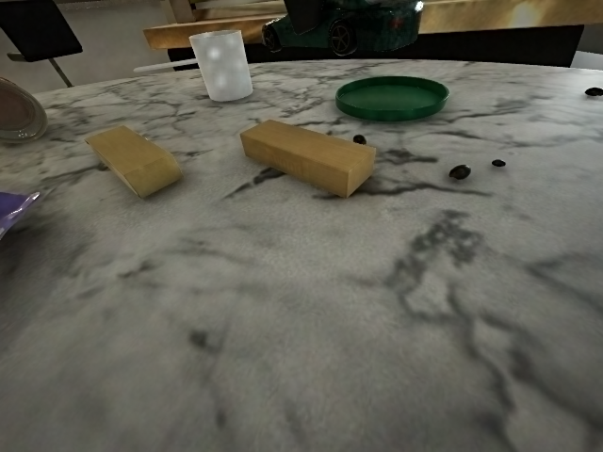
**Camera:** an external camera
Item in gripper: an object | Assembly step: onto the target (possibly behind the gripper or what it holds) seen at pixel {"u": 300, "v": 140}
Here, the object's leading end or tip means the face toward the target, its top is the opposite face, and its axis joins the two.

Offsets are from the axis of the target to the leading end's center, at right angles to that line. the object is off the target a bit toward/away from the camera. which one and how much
away, 12 mm

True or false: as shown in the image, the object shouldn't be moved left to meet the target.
False

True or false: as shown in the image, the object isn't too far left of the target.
True

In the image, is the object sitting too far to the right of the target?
Yes
